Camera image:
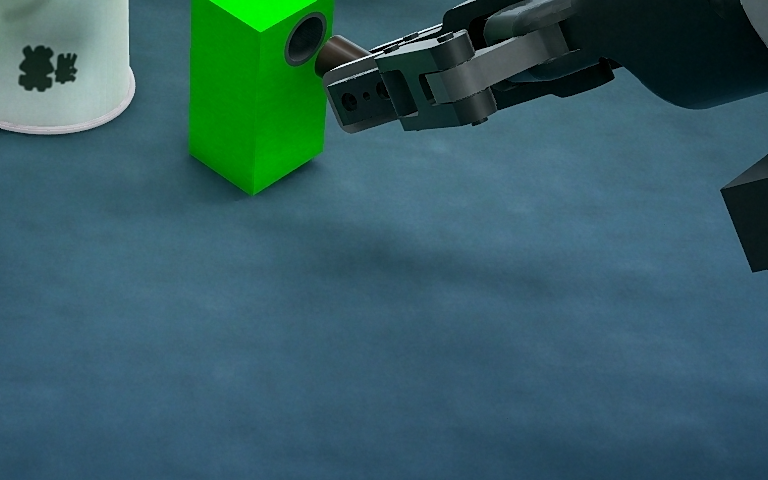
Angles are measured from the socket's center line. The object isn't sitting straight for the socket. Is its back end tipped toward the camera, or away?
Away
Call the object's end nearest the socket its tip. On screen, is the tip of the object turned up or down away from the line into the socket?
down
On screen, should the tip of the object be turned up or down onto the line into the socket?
up
